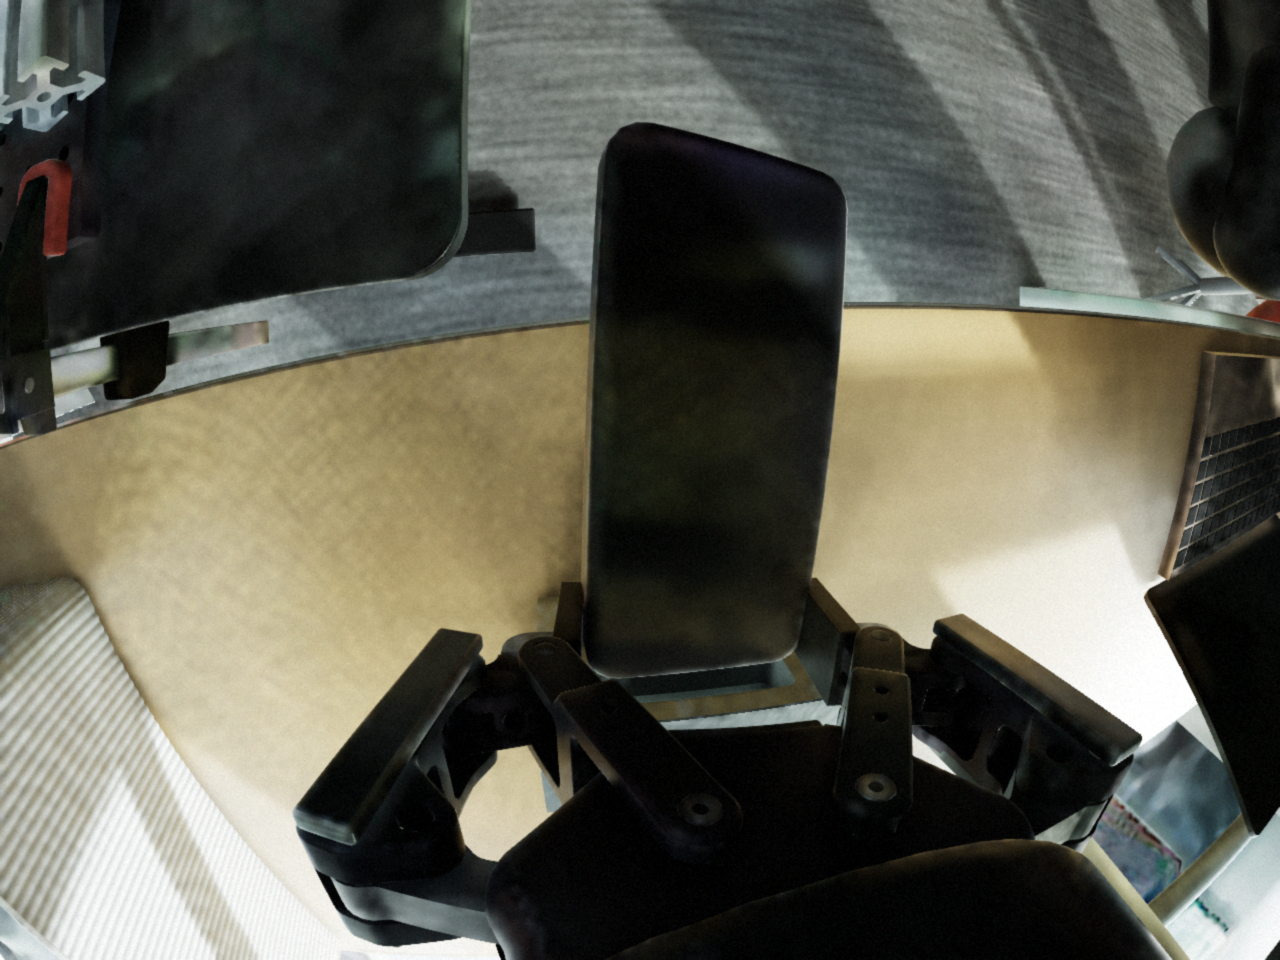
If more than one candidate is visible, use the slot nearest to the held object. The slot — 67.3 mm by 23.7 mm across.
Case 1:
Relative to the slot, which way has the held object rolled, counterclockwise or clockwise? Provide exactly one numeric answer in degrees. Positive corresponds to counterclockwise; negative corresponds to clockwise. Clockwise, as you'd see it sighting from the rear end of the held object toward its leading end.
1

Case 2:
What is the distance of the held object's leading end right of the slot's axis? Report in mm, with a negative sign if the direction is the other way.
-2

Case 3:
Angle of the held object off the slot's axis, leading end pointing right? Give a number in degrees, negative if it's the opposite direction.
-1

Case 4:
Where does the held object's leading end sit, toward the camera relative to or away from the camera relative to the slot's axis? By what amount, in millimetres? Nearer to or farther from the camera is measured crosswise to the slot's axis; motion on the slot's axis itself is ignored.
Toward, 13 mm

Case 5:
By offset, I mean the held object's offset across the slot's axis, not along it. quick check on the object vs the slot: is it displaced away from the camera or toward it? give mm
toward the camera, 13 mm

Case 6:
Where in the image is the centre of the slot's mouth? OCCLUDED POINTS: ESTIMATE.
x=692, y=674

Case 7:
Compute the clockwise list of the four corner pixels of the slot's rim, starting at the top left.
x=589, y=661, x=774, y=644, x=797, y=684, x=594, y=706

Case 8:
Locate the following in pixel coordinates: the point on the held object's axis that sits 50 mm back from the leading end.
x=702, y=500

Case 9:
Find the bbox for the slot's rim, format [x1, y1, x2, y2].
[589, 644, 797, 706]

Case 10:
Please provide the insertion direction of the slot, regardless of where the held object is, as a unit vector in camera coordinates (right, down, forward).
[-0.01, 0.94, 0.33]

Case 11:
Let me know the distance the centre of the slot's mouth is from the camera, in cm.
19.4 cm

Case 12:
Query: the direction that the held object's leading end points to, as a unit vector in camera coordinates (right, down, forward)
[-0.04, 0.94, 0.33]

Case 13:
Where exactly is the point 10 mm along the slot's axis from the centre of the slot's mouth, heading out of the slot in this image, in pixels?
x=694, y=651

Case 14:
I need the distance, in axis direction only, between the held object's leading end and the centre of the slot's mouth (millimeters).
18 mm

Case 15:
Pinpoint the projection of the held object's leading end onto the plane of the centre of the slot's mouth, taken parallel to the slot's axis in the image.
x=685, y=699

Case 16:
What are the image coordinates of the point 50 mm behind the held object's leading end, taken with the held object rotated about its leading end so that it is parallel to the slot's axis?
x=697, y=501
